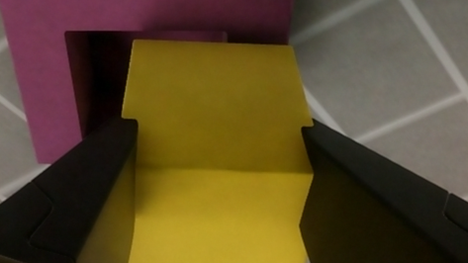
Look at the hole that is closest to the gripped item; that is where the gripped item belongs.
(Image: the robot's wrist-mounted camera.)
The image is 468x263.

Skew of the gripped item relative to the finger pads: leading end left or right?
Right
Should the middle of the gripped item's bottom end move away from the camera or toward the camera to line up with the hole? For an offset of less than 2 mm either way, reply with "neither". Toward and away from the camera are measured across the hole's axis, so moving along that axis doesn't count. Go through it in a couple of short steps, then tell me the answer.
Leading end at [209, 103], hole at [149, 92]
Gap along the axis ≈ 3.9 mm
Pushed straight in, it lands at [208, 91]
Its miss has a component of 3.6 px toward the camera
Scale that way ≈ 3.09 px/mm
Offset = 3.6 / 3.09 = 1.2 mm
Answer: neither
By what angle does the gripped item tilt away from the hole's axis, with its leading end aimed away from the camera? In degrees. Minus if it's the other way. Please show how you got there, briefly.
If it were straight, the gripped item would be seen about 45° from end-on
It's seen about 41° from end-on
Its rear end leans 45 - 41 = 4° toward the camera, so its leading end points away from the camera
Answer: 4
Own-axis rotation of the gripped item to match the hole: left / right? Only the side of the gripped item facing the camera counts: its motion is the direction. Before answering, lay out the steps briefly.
Across its leading end, its midline runs from [133, 99] to [284, 106]
Matched to the hole, that would run from [134, 102] to [285, 103]
So it's rolled about 3° right
Answer: Left
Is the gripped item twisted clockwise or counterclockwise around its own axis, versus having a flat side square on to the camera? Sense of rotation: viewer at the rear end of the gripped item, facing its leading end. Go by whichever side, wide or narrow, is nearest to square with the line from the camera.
Clockwise
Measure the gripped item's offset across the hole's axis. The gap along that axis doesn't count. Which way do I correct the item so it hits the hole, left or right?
left
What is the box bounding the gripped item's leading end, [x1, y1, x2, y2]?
[133, 37, 295, 160]
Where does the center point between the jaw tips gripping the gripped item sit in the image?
[202, 141]
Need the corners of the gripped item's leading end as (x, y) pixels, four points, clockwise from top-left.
[133, 37], [295, 44], [275, 160], [134, 154]
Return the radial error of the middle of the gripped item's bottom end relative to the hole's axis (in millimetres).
13.9 mm
